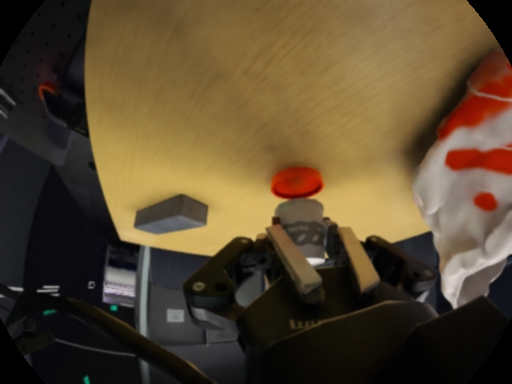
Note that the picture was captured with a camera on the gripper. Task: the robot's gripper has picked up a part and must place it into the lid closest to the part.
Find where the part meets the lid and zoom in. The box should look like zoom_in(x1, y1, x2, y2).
zoom_in(230, 140, 370, 280)
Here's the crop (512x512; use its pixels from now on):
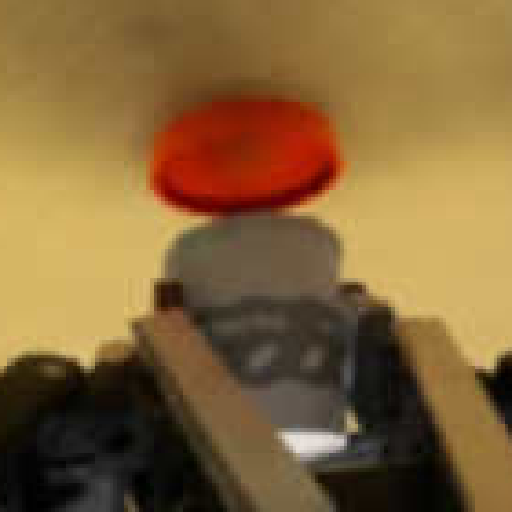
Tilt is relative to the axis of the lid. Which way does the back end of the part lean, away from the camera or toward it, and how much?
Toward the camera, 7 degrees.
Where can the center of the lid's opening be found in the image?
(247, 179)
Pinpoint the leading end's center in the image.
(253, 257)
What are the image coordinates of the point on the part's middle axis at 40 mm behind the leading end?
(265, 411)
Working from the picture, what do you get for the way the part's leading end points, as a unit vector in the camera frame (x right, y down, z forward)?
[0.02, -0.84, 0.54]
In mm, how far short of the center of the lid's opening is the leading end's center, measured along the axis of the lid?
22 mm
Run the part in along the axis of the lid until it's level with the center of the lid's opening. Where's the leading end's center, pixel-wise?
(245, 179)
